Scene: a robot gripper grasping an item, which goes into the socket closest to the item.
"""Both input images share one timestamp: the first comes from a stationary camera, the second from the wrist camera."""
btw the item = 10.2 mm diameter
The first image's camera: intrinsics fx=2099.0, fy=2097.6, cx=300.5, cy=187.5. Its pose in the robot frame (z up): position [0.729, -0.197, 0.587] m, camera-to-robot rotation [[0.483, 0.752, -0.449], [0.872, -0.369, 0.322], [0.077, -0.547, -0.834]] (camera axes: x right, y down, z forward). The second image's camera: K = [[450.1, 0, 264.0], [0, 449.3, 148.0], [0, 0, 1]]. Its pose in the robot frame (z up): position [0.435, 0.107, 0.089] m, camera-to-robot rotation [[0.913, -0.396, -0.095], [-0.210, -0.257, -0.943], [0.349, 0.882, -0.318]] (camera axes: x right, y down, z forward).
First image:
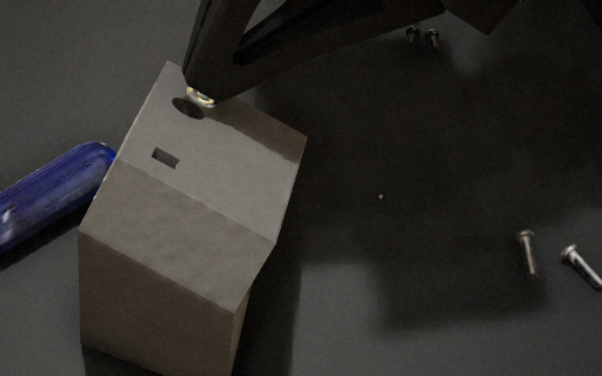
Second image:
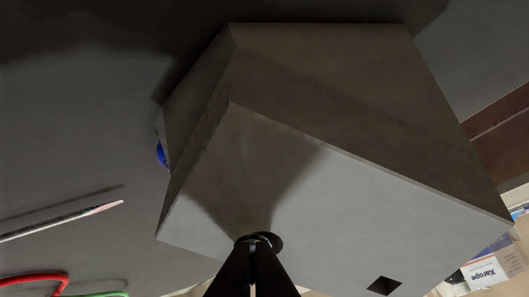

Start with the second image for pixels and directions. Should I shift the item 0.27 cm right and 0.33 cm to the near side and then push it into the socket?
No. That move goes the wrong way. Shift the item 0.27 cm right and 0.33 cm to the far side. Then push it straight in.
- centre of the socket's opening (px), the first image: [188, 108]
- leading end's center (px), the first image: [199, 100]
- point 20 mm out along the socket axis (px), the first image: [219, 54]
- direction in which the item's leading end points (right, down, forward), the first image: [-0.47, 0.79, 0.39]
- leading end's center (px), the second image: [252, 243]
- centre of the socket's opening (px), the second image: [263, 244]
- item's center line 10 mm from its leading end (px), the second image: [251, 275]
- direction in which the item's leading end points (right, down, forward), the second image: [0.02, -0.62, 0.78]
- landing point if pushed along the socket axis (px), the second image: [253, 236]
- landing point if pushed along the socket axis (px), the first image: [195, 107]

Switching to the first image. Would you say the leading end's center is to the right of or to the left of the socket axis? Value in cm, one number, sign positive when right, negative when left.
0.17
